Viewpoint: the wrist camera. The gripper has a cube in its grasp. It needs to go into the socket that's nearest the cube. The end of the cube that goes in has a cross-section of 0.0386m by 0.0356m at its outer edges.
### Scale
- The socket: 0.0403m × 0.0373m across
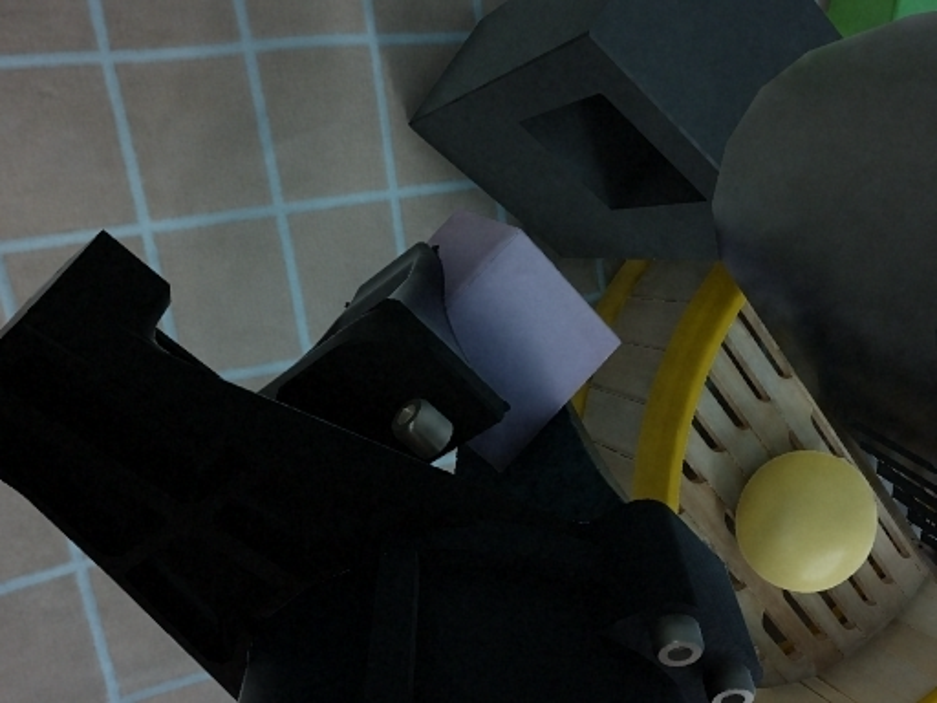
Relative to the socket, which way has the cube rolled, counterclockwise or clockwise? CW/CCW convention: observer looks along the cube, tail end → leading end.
Clockwise
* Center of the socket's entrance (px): x=606, y=159
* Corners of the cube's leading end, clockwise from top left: x=457, y=205, x=524, y=224, x=626, y=340, x=546, y=302
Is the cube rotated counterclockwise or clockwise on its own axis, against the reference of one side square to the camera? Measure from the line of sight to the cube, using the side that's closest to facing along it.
Clockwise
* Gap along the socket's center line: 36 mm
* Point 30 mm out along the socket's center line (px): x=542, y=258
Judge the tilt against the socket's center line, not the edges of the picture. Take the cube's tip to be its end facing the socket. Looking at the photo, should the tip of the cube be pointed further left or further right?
It should be pointed further left.
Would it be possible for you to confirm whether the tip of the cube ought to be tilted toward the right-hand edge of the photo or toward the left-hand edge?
It ought to be tilted toward the left-hand edge.
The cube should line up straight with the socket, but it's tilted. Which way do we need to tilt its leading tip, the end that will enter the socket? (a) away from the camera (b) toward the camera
a
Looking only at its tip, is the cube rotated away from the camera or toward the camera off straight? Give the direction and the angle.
Toward the camera, 4°
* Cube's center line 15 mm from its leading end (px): x=492, y=317
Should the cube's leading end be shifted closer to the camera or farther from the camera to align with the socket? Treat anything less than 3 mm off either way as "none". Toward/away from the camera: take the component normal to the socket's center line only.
Farther
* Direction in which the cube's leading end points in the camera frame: [0.68, -0.74, 0.04]
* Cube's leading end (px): x=537, y=269
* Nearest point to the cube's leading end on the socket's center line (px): x=529, y=278
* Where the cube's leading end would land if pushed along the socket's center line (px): x=619, y=142
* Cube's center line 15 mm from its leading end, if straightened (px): x=501, y=323
